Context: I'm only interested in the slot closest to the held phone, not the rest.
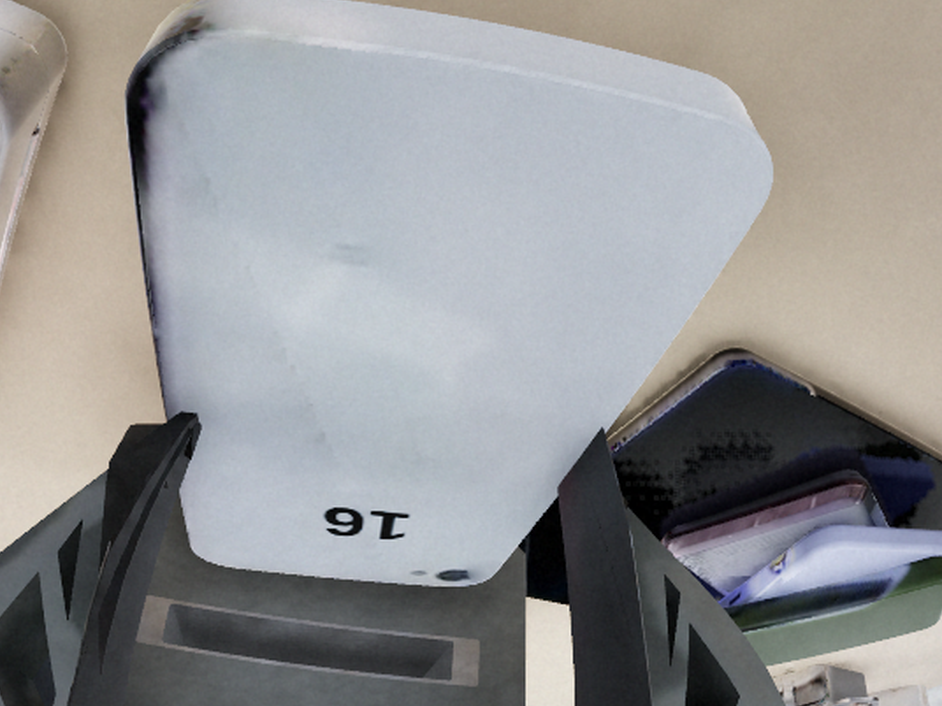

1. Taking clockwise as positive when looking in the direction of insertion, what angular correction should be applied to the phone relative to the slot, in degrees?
3°
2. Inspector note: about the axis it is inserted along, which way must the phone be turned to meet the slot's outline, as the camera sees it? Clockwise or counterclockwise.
clockwise
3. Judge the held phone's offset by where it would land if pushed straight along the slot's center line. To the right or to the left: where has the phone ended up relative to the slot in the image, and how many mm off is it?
To the right, 2.6 mm
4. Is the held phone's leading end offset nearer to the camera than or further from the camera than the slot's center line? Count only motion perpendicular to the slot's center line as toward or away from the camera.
further
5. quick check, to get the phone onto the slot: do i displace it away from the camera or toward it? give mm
toward the camera, 16.1 mm
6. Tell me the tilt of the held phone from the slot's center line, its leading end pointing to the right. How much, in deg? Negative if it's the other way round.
-1
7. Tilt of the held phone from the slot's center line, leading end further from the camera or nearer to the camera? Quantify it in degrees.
0 deg
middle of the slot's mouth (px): (309, 644)
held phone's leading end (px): (340, 561)
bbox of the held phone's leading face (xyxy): [211, 529, 464, 588]
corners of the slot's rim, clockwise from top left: (169, 602), (453, 640), (451, 680), (161, 642)
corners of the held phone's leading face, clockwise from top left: (216, 529), (463, 553), (464, 588), (211, 566)
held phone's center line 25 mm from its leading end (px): (355, 509)
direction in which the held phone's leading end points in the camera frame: [-0.14, 0.56, 0.81]
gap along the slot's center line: 9.2 mm
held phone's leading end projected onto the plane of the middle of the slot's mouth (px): (336, 576)
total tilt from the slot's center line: 1 deg
